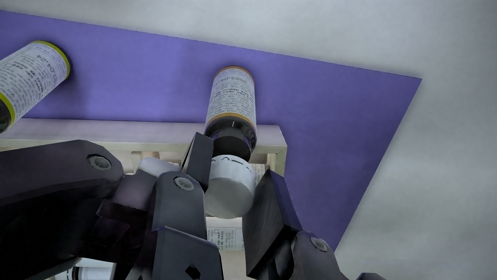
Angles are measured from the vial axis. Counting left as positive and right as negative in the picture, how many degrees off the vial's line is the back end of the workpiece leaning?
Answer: 4.2°
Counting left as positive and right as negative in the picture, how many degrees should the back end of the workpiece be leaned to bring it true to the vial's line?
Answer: -4.2°
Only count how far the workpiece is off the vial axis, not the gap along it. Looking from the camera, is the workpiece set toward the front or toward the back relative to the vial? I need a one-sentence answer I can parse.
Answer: It is set toward the back.
